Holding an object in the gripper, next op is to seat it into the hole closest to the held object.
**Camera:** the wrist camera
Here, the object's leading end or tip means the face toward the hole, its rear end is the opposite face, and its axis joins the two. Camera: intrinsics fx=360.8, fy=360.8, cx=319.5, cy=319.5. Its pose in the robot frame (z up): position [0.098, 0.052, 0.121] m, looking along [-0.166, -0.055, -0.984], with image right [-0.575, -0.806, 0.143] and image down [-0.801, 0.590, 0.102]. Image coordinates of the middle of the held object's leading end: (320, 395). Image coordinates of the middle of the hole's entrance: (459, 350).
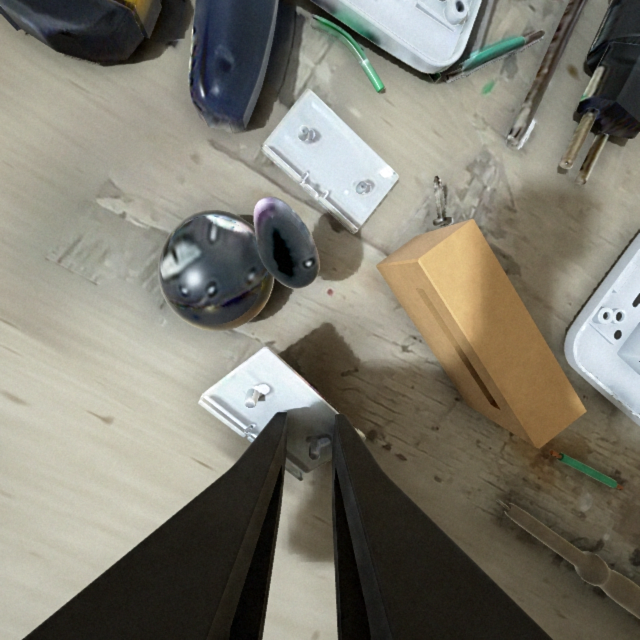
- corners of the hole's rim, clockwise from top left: (415, 288), (422, 288), (501, 411), (490, 405)
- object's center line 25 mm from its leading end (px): (258, 437)
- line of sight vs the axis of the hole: 73°
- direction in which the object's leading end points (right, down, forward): [0.76, -0.57, -0.31]
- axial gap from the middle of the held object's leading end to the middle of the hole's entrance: 42.2 mm
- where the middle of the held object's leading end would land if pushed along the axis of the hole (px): (437, 307)
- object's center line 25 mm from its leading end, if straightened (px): (248, 449)
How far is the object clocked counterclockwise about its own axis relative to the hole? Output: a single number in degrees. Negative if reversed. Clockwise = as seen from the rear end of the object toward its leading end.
-12
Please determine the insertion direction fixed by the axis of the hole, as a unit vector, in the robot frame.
[0.00, -1.00, 0.00]
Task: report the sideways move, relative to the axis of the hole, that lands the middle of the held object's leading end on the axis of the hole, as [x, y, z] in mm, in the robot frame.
[-16.8, 0.0, -4.6]
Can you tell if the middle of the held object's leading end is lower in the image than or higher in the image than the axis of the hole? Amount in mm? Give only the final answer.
higher, 13.7 mm
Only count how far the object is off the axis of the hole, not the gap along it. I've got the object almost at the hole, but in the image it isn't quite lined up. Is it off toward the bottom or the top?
top
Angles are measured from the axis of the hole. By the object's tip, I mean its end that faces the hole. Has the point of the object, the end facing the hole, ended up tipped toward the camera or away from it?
Toward the camera
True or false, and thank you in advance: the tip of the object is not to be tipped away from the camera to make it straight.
False
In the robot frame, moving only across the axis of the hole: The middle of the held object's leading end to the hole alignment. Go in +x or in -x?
-x
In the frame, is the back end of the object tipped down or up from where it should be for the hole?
up
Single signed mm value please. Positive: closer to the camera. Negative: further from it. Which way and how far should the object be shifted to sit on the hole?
-10.8
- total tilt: 21°
